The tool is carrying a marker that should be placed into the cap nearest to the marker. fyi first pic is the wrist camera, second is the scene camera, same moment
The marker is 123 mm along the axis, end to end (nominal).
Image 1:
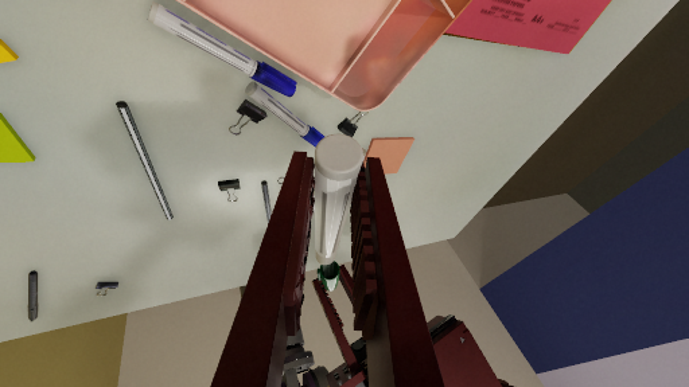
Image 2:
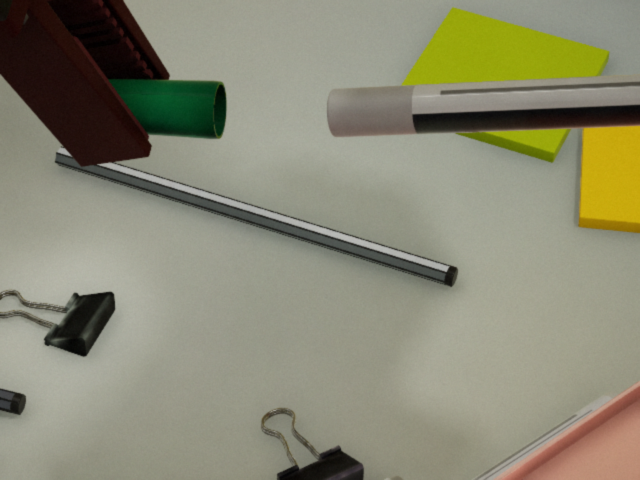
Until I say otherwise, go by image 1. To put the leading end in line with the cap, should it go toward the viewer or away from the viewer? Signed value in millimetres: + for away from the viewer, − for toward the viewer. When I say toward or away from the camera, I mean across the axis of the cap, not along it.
-0.5
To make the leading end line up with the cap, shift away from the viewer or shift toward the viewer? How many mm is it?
0.5 mm toward
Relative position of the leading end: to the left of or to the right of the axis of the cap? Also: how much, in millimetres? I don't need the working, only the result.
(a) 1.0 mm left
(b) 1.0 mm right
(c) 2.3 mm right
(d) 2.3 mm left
d
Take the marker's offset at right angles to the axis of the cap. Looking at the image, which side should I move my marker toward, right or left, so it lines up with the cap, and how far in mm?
Right, 2.3 mm
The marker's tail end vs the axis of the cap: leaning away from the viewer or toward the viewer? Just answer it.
toward
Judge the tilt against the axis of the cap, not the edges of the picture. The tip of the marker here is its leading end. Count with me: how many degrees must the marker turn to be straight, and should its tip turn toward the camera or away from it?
7 degrees, toward the camera.
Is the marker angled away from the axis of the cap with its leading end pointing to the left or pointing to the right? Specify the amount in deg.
3° left
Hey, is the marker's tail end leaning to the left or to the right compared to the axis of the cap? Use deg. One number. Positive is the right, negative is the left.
3
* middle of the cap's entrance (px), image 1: (329, 269)
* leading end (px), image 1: (325, 255)
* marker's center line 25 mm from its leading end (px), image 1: (326, 246)
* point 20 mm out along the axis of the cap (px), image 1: (329, 261)
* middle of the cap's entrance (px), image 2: (220, 110)
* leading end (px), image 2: (332, 113)
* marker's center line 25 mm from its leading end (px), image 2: (421, 109)
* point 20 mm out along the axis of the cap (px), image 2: (290, 113)
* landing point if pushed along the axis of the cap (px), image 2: (222, 108)
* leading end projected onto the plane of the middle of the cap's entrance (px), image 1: (326, 269)
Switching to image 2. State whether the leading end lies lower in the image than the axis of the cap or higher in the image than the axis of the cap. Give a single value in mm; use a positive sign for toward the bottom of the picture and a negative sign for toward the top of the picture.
-0.6
